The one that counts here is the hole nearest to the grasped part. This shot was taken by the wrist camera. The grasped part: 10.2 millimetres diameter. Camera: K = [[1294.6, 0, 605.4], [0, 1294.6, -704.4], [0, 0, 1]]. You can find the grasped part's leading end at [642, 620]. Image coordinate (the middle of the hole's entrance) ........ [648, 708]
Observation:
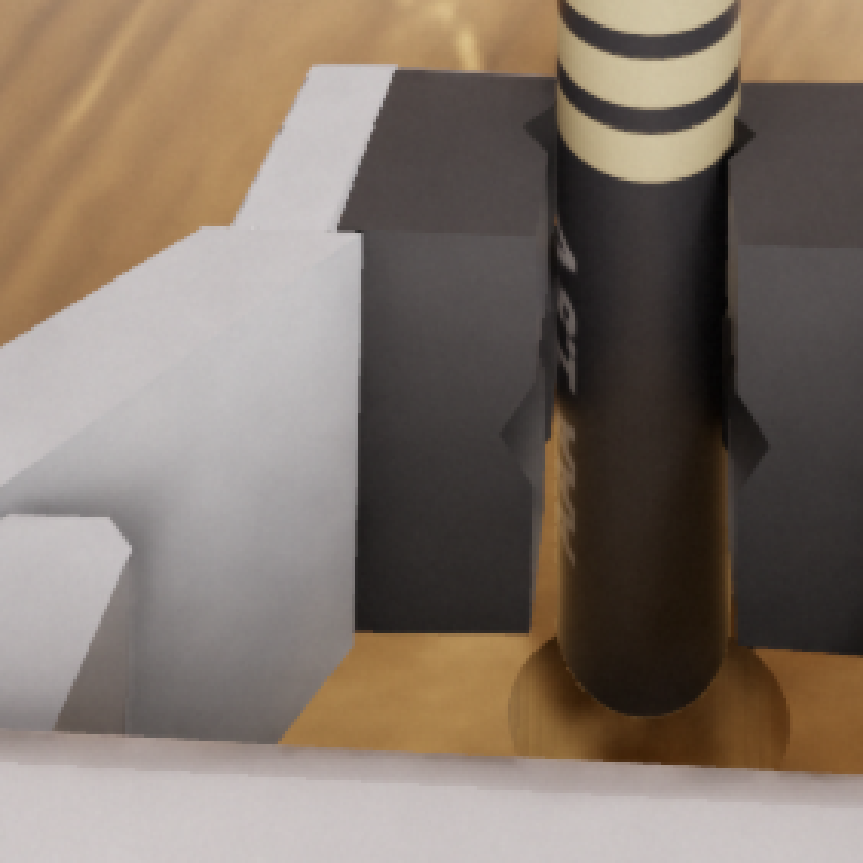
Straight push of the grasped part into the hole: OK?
No. Swing the grasped part's back end 22° away from the viewer, pivoting on its leading end. Then push it straight in.
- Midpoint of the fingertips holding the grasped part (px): [639, 184]
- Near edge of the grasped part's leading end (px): [642, 724]
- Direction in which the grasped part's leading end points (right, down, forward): [0.00, 1.00, 0.10]
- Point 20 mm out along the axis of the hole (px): [650, 295]
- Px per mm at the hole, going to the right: 17.5
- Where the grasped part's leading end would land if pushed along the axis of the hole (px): [642, 704]
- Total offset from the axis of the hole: 0.4 mm
